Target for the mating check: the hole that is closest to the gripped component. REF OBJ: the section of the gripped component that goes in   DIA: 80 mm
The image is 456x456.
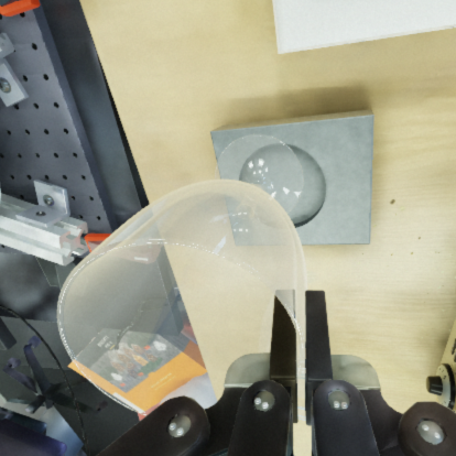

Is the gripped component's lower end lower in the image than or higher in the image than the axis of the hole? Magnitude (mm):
10 mm higher
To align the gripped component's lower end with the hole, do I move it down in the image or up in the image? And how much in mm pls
10 mm down
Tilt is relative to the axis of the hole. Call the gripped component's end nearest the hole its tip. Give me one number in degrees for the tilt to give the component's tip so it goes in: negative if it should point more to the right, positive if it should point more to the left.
-7°
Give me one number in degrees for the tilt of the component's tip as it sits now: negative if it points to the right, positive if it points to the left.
+7°
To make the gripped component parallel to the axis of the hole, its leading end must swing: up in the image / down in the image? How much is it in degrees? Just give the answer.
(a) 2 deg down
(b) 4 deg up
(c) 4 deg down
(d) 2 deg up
b
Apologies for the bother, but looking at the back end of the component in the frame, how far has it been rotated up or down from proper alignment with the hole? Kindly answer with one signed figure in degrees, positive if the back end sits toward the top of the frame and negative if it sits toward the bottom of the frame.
+4°
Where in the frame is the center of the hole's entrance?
(281, 189)
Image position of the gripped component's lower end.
(259, 180)
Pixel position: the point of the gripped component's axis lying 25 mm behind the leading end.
(255, 188)
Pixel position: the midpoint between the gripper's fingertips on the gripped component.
(300, 309)
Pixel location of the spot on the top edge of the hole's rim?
(281, 143)
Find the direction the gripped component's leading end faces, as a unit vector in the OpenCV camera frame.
[0.06, -0.47, 0.88]
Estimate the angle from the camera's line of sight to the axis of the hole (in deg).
22
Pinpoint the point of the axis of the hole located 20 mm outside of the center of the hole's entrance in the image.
(277, 197)
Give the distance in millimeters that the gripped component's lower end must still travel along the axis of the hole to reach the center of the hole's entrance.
Can't tell exactly from this far: roughly 2 to 32 mm. A closer look would help.
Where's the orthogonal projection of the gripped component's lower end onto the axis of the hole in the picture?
(279, 192)
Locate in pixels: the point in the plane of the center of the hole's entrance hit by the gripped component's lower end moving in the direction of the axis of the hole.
(261, 178)
